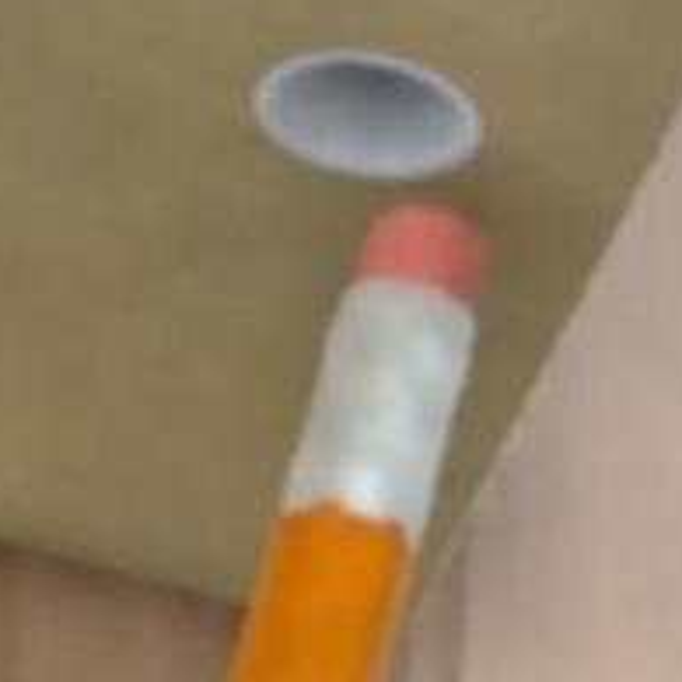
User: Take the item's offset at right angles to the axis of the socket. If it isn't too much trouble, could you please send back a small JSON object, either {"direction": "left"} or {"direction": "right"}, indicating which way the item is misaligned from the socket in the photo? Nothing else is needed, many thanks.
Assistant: {"direction": "right"}
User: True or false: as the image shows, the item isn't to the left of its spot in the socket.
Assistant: True
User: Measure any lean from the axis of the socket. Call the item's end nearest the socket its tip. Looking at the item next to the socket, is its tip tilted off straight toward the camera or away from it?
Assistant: Its tip is tilted off away from the camera.
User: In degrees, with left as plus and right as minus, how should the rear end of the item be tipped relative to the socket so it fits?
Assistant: -2°
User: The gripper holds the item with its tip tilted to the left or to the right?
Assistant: The tip is tilted to the right.
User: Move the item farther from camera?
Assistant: No
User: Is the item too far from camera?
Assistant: Yes
